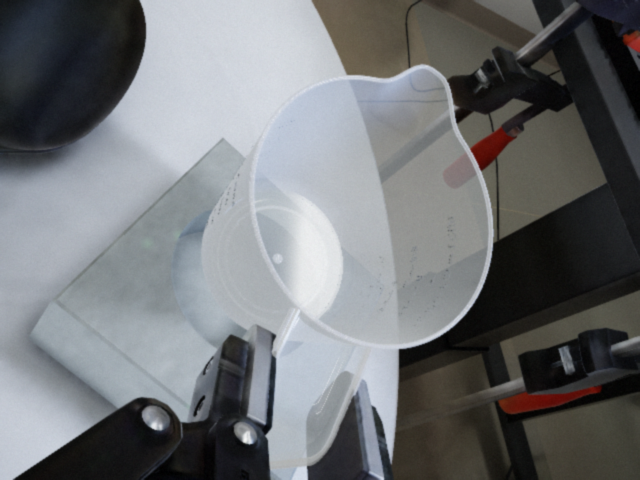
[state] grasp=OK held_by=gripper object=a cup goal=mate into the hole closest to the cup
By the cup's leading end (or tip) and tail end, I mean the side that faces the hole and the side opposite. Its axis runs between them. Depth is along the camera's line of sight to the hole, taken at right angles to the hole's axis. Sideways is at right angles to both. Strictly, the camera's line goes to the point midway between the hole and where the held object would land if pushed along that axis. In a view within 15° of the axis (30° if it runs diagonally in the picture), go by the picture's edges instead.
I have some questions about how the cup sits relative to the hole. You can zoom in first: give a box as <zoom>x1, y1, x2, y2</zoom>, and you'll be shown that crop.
<zoom>90, 20, 480, 410</zoom>
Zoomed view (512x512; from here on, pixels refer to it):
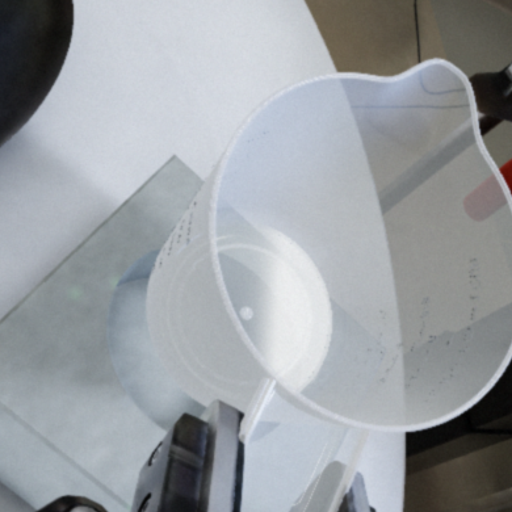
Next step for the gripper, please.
Tilt the cup's tail end 5 degrees toward the top of the picture and 16 degrees to the far side, pivoting on its leading end. Then slide it straight in.
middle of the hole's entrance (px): (211, 341)
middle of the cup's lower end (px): (245, 313)
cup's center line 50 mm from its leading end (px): (314, 279)
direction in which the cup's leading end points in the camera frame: [-0.43, 0.21, 0.88]
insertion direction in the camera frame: [-0.56, 0.42, 0.72]
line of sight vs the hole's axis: 36 degrees
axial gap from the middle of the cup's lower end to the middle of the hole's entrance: 22.8 mm
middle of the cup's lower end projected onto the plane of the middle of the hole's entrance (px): (211, 340)
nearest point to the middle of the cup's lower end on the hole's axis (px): (244, 314)
